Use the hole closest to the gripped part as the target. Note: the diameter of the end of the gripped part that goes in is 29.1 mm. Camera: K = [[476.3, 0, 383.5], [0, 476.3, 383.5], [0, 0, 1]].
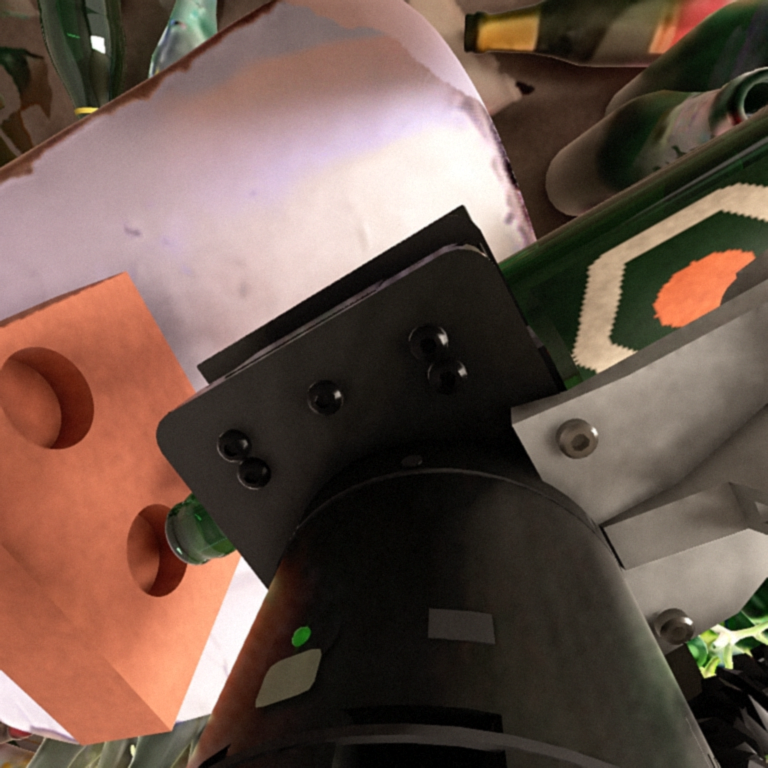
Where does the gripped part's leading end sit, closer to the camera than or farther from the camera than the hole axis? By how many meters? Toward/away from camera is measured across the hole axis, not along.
0.0097 m farther
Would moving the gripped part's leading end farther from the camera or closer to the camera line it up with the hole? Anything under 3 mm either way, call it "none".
Closer
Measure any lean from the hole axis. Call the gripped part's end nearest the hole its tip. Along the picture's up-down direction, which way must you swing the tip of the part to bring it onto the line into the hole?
Upward
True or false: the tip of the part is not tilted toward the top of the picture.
True
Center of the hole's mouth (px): (160, 548)
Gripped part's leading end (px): (187, 535)
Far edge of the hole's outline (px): (188, 541)
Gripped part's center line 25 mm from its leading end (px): (237, 508)
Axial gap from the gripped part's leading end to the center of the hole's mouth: 0.0055 m
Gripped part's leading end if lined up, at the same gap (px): (172, 545)
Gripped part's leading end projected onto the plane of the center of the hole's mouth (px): (175, 538)
